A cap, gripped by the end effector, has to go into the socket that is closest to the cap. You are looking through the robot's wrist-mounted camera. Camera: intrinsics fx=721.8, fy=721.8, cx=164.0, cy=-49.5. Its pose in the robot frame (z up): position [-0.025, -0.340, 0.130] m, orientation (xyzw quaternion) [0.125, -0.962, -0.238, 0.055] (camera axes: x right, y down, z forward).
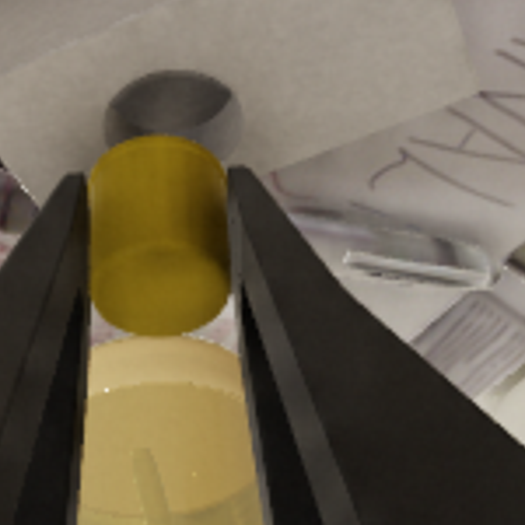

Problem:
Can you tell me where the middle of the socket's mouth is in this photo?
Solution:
(173, 126)

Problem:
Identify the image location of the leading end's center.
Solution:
(157, 187)

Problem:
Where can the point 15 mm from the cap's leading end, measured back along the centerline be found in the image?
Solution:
(160, 270)

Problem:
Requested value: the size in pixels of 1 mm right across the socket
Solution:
6.1

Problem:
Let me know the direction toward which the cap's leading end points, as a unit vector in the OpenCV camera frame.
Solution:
[-0.03, -0.46, 0.89]

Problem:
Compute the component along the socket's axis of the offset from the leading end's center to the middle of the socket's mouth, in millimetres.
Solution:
8.3 mm

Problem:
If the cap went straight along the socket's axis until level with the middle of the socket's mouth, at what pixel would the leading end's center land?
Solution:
(156, 149)

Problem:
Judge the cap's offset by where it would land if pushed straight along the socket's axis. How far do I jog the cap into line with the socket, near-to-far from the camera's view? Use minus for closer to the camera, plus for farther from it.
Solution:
-4.7 mm

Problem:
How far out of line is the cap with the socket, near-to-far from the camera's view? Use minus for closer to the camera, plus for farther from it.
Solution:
+4.7 mm

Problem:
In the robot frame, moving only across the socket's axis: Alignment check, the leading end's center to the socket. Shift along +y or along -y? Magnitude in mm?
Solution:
-y, 5.5 mm

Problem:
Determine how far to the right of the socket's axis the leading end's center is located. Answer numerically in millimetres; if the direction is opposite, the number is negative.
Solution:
-3.2

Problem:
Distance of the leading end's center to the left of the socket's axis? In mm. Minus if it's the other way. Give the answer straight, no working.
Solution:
3.2

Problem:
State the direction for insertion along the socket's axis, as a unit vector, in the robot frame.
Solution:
[0.00, 0.00, -1.00]

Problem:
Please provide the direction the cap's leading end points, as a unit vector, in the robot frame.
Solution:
[-0.02, 0.01, -1.00]
